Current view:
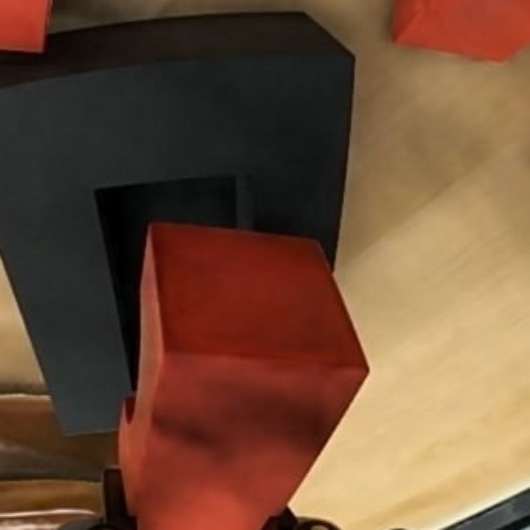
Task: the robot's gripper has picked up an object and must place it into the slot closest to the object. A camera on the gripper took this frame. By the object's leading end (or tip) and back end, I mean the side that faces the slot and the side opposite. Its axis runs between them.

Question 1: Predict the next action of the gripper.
Turn the object 12 degrees counterclockwise, as seen from its back end. Shift the object 3 mm left. Then slide it straight in.
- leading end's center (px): (204,351)
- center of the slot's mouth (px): (184,298)
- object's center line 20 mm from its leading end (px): (213,415)
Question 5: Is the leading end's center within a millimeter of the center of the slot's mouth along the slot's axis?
no
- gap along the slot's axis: 21 mm
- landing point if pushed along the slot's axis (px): (194,296)
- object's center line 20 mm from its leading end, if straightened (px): (214,415)
